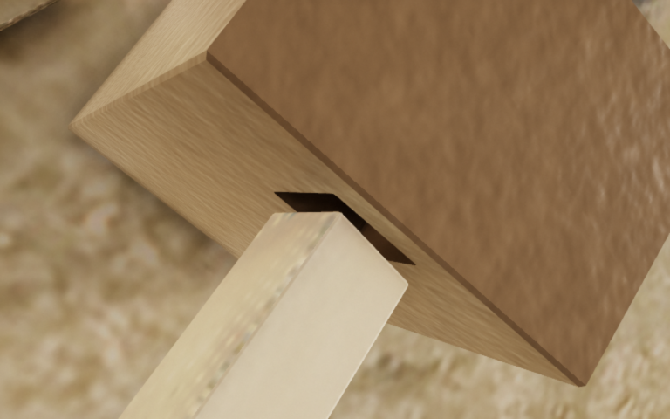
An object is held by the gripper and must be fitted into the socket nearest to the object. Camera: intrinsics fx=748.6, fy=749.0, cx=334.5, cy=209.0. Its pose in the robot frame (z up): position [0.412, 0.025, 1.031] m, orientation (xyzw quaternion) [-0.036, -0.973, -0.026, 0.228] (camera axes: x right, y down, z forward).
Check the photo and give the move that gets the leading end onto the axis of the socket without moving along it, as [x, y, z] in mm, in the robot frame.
[-0.7, 0.6, -4.2]
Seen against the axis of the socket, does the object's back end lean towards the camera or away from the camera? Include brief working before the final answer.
If it were straight, the object would be seen about 78° from end-on
It's seen about 73° from end-on
Its back end leans 78 - 73 = 5° towards the camera, so its leading end points away from the camera
Final answer: Towards
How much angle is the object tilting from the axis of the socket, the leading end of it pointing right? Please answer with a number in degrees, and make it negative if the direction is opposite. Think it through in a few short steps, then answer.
Leading end at x=340, y=242
10 mm back along its center line: x=287, y=318
If it were straight, that would be at x=287, y=319
The difference has a component of 1.2 px left
At about 9.6 px/mm, that's 1.2 / 9.6 = 0.1 mm
Its back end leans asin(0.1 / 10) = 1° that way, so its leading end points right
Final answer: 1
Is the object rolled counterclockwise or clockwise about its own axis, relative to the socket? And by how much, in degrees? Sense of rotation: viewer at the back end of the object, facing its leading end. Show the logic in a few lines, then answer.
Across its leading end, its midline runs from x=304, y=210 to x=374, y=273
Matched to the socket, that would run from x=304, y=210 to x=374, y=273
So it's rolled about 0°
Final answer: 0 degrees
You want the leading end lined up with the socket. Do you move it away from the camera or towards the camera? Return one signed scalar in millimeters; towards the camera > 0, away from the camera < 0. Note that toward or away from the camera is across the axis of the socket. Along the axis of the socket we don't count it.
-4.2
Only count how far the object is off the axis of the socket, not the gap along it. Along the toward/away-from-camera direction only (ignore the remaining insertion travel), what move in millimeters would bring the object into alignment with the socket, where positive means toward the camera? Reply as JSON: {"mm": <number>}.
{"mm": -4.2}
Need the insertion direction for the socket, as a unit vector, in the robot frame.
[-0.67, -0.75, 0.00]
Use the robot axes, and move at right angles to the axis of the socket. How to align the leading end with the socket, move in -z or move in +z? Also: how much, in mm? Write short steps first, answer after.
Move right ≈ -0.9 mm, along [-0.68, 0.61, 0.41]
Move away from the camera ≈ 4.2 mm, along [-0.31, 0.27, -0.91]
z: -0.9 × 0.41 + 4.2 × -0.91 = -4.2 mm
Final answer: -z, 4.2 mm
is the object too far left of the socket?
no
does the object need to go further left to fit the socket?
yes
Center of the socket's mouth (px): x=340, y=226
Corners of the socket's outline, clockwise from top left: x=272, y=191, x=333, y=193, x=417, y=266, x=346, y=252
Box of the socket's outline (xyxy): [272, 191, 417, 266]
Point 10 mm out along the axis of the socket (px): x=291, y=299
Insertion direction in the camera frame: [0.55, -0.80, 0.24]
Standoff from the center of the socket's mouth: 2.5 mm
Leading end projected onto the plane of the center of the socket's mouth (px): x=352, y=223
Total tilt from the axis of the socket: 4 degrees
